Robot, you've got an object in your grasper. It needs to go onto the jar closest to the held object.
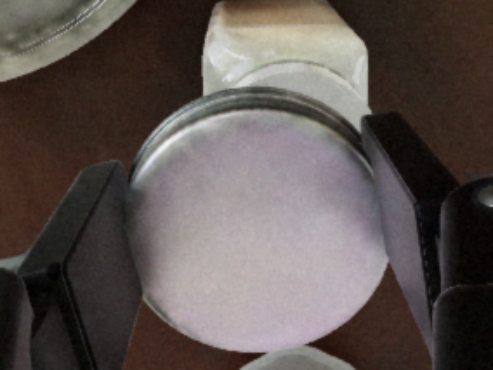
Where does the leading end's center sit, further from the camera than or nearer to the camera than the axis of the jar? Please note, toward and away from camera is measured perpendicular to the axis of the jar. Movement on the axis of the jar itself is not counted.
nearer

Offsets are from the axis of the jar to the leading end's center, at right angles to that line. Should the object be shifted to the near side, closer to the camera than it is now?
No

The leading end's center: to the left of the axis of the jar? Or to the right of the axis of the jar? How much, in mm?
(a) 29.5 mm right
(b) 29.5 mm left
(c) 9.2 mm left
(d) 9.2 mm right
c

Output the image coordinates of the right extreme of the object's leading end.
[385, 190]

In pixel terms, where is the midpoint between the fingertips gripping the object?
[249, 185]

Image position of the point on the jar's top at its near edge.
[282, 72]

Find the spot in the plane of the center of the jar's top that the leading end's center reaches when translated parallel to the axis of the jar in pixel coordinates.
[250, 142]

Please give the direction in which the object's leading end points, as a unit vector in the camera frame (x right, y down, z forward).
[0.02, -0.26, 0.96]

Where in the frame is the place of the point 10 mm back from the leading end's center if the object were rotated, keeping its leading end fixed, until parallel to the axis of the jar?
[256, 236]

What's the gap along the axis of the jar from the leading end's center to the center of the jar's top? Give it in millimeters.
32.8 mm

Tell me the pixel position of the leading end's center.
[254, 208]

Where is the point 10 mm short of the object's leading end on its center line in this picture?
[255, 237]

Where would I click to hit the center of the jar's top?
[294, 156]

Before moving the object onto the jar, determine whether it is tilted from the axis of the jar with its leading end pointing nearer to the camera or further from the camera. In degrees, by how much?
nearer, 0.9 degrees
